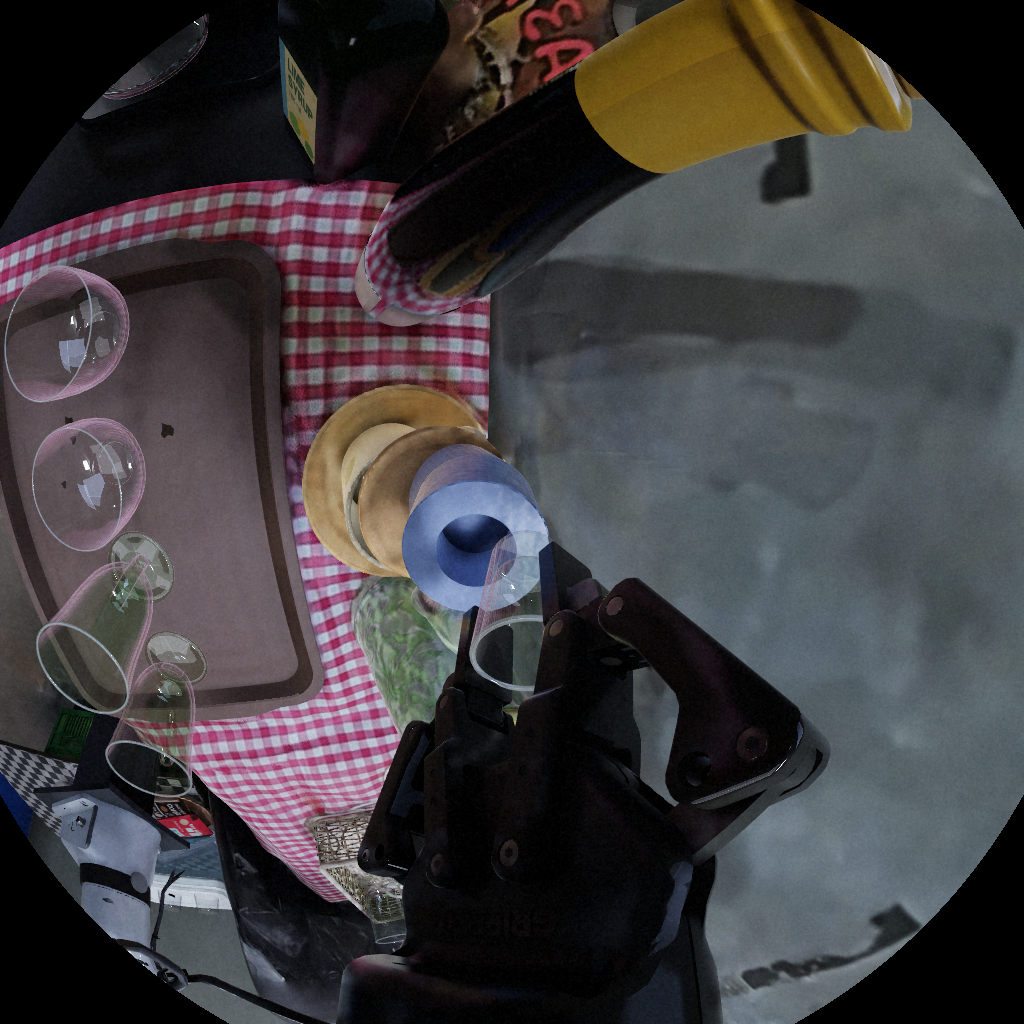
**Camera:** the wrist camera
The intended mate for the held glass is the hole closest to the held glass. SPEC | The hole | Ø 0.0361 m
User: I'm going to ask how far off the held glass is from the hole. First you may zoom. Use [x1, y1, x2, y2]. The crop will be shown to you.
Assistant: [370, 450, 690, 770]
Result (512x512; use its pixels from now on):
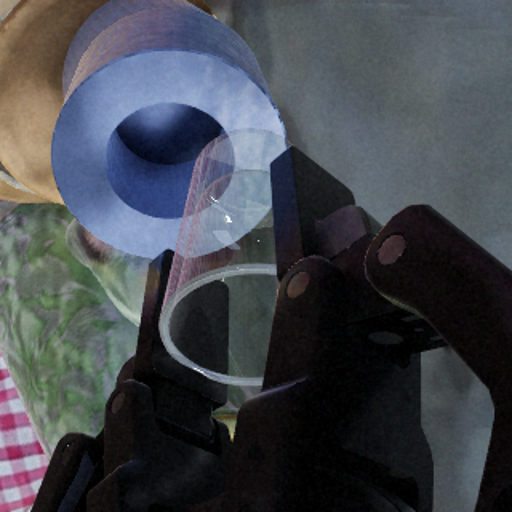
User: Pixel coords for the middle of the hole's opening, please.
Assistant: [169, 163]
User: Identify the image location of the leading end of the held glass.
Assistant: [249, 172]
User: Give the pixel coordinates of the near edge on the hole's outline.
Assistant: [159, 103]
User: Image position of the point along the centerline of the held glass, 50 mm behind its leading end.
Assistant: [252, 311]
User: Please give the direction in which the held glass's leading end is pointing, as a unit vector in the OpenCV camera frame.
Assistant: [0.01, -0.50, 0.87]
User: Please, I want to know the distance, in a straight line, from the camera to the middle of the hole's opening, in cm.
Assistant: 17.8 cm
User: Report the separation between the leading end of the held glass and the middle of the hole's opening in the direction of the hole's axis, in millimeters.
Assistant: 5.2 mm
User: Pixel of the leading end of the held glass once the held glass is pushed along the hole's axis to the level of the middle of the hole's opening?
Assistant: [247, 163]
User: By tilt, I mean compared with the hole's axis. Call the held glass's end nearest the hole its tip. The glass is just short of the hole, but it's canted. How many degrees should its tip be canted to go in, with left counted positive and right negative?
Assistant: +7°
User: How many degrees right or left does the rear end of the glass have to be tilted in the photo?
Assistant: 7° right.
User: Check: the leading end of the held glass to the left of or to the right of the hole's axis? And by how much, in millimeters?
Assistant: right, 21.4 mm
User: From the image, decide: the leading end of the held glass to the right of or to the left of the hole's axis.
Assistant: right
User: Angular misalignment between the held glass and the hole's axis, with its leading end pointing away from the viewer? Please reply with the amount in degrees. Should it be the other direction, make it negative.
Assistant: -7
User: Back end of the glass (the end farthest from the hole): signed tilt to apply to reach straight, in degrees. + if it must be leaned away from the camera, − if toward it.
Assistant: -7°
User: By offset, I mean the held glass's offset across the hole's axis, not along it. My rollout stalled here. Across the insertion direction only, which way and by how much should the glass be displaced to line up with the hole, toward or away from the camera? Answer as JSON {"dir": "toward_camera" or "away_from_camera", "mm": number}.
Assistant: {"dir": "toward_camera", "mm": 3.3}
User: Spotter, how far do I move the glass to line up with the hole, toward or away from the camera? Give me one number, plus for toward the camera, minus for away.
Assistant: +3.3 mm
